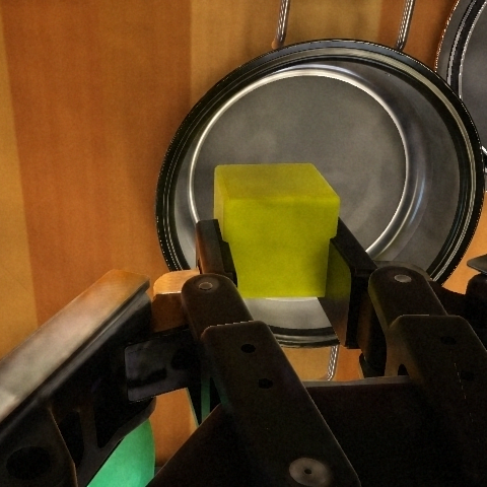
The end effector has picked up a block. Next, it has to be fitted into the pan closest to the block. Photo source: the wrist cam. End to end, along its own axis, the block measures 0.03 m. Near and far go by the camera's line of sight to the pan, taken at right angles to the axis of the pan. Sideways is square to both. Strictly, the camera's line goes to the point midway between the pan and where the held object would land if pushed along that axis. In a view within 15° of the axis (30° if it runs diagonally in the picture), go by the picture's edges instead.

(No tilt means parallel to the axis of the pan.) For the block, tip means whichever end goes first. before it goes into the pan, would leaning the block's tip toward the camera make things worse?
yes
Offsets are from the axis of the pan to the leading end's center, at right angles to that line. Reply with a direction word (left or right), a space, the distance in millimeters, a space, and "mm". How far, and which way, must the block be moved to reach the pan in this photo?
right 14.5 mm
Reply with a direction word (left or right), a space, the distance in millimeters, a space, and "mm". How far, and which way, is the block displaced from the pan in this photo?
left 14.5 mm
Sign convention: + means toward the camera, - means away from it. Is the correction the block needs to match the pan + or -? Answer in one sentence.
The correction is -.
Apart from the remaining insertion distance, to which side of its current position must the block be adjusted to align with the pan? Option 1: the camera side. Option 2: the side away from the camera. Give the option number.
2
